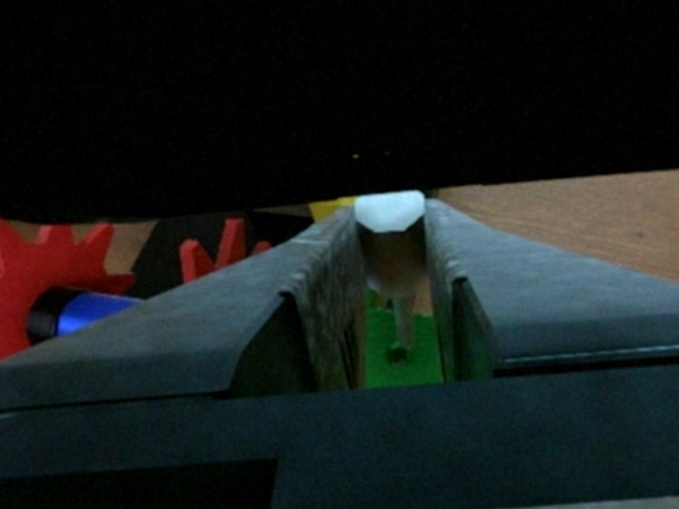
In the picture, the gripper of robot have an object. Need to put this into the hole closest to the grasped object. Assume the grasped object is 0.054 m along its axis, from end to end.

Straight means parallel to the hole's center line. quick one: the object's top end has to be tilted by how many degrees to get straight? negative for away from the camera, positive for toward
+6°

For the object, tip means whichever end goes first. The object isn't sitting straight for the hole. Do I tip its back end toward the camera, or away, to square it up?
Toward

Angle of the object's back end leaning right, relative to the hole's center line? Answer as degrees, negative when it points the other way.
+2

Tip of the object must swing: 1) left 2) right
2

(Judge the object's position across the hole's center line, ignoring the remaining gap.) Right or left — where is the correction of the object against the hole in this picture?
Left

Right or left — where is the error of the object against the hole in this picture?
Right

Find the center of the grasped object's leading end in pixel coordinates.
[407, 347]

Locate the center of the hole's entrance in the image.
[398, 354]

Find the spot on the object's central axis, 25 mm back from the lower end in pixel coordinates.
[400, 292]

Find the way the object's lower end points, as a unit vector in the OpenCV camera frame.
[0.07, 0.63, 0.77]

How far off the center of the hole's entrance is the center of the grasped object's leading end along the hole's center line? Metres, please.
0.0045 m

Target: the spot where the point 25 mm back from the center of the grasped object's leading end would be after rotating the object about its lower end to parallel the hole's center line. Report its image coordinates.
[398, 302]

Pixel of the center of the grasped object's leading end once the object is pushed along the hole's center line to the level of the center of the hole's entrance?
[408, 353]

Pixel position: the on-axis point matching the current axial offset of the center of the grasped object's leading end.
[397, 348]
